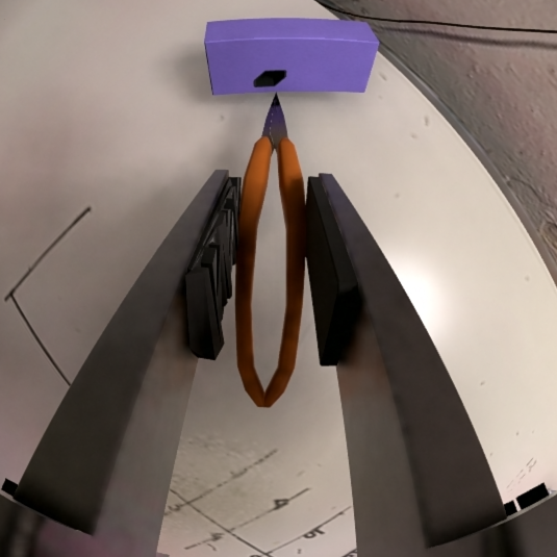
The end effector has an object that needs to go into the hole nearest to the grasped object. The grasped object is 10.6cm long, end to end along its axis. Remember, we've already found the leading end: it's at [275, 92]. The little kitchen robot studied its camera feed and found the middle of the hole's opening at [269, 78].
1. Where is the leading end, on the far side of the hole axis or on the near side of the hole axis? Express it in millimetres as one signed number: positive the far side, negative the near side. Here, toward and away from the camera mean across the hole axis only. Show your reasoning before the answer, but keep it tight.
Leading end at [275, 92], hole at [269, 78]
Gap along the axis ≈ 1.7 mm
Pushed straight in, it lands at [275, 90]
Its miss has a component of 11.9 px to the far side
Scale that way ≈ 1.97 px/mm
Offset = 11.9 / 1.97 = 6.0 mm
Answer: 6.0

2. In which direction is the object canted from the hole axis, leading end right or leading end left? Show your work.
Leading end at [275, 92]
50 mm back along its center line: [273, 204]
If it were straight, that would be at [290, 203]
The difference has a component of 17.4 px left
At about 3.39 px/mm, that's 17.4 / 3.39 = 5.1 mm
Its rear end leans asin(5.1 / 50) = 6° that way, so its leading end points right
Answer: right

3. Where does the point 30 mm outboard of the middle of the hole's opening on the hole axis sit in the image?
[277, 135]

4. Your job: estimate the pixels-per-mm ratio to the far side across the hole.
2.0

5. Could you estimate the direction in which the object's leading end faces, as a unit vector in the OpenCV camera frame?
[0.05, -0.90, 0.43]

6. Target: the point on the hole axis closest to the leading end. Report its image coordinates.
[270, 81]
